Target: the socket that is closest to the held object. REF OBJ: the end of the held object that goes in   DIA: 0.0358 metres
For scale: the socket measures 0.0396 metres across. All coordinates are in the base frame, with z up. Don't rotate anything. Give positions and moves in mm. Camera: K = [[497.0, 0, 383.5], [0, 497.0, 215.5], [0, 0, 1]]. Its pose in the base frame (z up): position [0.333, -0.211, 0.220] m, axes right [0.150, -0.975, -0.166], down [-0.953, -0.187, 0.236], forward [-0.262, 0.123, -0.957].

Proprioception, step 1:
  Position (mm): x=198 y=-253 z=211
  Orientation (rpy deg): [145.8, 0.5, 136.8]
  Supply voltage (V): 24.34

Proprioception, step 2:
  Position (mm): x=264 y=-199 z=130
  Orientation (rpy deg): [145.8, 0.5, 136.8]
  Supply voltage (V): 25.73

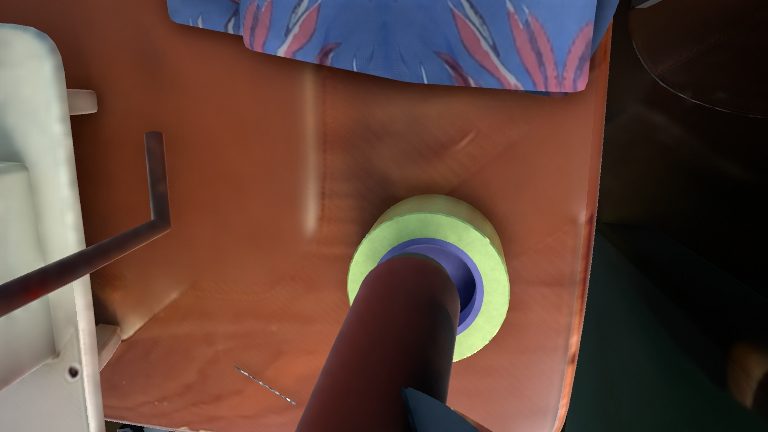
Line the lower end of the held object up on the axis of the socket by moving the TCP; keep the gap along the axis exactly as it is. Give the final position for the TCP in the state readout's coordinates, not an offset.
x=261 y=-204 z=130
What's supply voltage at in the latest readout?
25.73 V
